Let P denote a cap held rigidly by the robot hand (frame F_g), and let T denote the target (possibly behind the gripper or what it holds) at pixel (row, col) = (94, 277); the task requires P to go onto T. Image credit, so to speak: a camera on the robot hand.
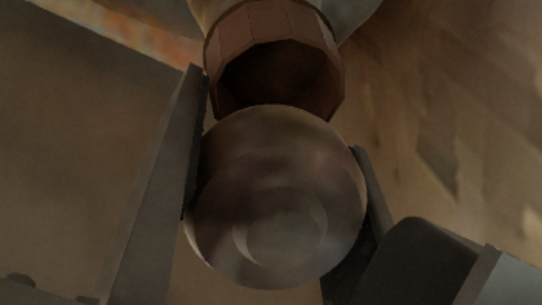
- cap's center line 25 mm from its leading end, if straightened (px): (282, 263)
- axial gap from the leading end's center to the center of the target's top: 20.4 mm
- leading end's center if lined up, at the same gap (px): (289, 147)
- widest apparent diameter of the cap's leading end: 164 px
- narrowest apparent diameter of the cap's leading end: 143 px
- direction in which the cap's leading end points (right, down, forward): [-0.13, -0.46, 0.88]
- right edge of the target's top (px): (346, 81)
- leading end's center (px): (268, 180)
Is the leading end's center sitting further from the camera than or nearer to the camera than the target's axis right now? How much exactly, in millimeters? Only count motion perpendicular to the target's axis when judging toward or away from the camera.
further, 9.9 mm
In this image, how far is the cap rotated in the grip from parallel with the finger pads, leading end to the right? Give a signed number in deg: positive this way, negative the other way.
0
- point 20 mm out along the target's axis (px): (289, 146)
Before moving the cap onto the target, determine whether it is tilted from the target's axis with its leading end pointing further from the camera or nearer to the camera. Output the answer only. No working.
further
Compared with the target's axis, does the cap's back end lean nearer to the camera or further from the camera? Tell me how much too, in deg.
nearer, 19 degrees
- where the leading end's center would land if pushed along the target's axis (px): (259, 126)
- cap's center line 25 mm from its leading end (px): (282, 236)
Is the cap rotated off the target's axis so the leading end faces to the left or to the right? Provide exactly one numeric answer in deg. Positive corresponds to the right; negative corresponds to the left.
-3
